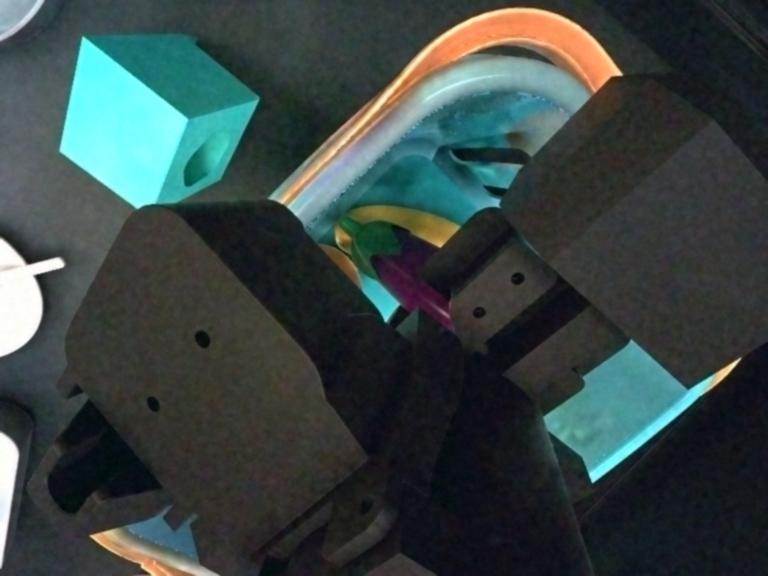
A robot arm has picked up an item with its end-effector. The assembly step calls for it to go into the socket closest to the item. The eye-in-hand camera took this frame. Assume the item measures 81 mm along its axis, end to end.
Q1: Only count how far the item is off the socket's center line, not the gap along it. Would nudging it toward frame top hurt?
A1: Yes

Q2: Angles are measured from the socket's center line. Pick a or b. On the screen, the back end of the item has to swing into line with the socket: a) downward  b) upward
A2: a

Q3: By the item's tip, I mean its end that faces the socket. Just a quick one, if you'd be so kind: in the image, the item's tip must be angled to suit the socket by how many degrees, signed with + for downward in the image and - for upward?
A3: -3°

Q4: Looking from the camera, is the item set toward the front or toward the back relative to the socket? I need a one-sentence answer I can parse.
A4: It is set toward the front.

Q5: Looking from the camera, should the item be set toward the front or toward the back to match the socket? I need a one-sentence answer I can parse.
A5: It should be set toward the back.

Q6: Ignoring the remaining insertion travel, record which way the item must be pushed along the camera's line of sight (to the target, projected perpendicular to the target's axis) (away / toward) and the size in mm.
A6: Away, 2.2 mm
